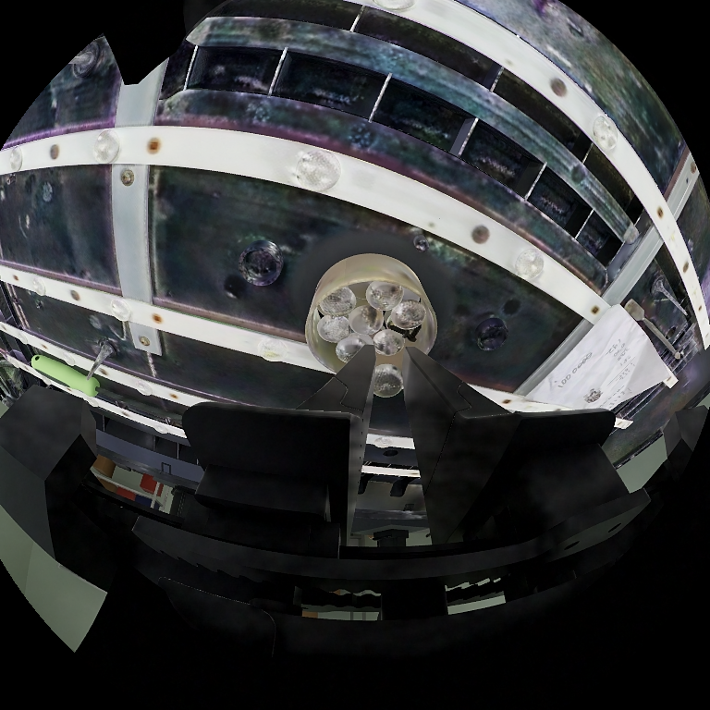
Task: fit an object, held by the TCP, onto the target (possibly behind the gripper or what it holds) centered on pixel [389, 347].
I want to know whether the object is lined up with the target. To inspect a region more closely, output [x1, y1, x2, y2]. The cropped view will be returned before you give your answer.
[330, 310, 440, 420]
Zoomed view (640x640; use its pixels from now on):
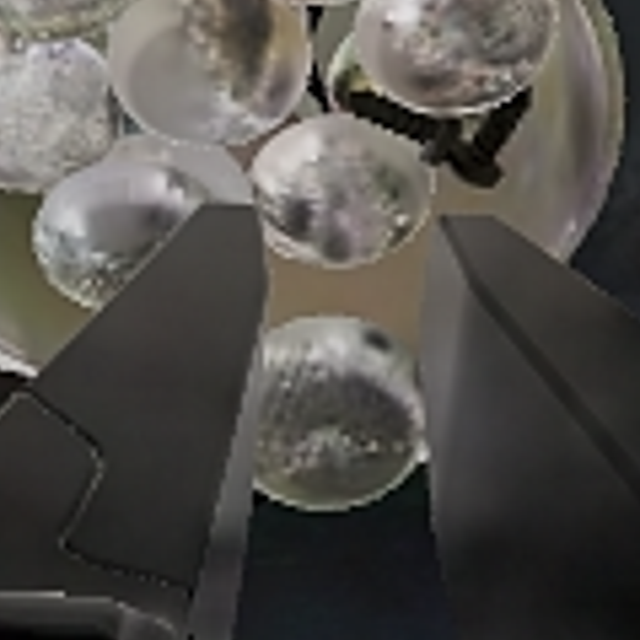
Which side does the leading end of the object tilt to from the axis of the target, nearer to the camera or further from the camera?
Further
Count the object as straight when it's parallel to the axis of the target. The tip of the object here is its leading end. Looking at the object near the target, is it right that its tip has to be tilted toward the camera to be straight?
Yes
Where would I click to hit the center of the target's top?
x=343, y=220
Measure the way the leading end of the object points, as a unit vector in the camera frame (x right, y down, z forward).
[0.04, -0.42, 0.91]
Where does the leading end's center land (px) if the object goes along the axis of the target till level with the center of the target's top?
x=307, y=227
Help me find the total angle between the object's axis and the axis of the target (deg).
20
